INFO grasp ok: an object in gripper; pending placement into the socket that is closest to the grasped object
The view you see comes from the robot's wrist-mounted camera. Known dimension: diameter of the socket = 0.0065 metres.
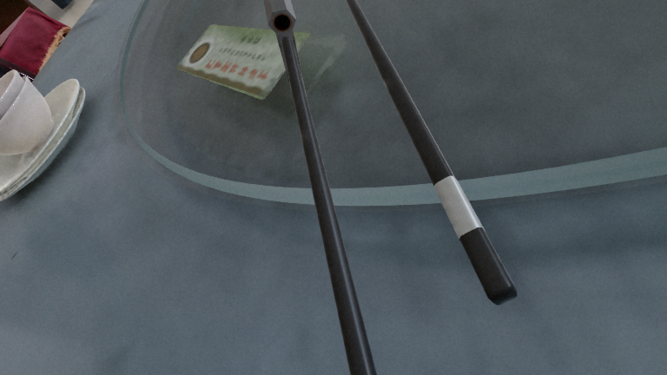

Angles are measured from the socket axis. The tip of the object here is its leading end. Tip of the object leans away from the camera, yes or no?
No
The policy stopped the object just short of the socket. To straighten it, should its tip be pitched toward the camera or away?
Its tip should be pitched away from the camera.
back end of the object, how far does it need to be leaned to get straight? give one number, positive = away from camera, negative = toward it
-12°
